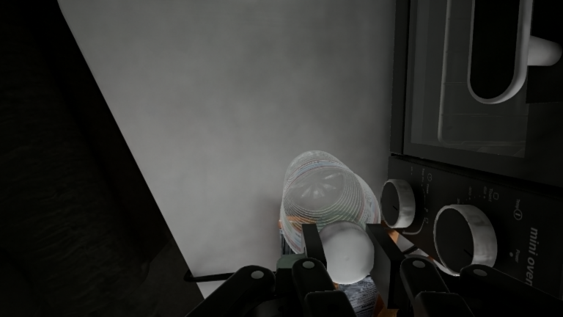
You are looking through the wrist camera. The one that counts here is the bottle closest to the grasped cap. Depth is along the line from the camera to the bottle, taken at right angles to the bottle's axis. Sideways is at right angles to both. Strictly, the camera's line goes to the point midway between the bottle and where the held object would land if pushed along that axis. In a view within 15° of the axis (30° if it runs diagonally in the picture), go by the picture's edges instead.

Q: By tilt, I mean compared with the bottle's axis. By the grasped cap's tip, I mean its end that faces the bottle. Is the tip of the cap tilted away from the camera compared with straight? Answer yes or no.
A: no

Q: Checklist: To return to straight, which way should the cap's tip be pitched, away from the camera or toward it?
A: The tip should be pitched 4° away from the camera.

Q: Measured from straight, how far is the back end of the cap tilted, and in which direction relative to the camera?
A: 4°, away from the camera
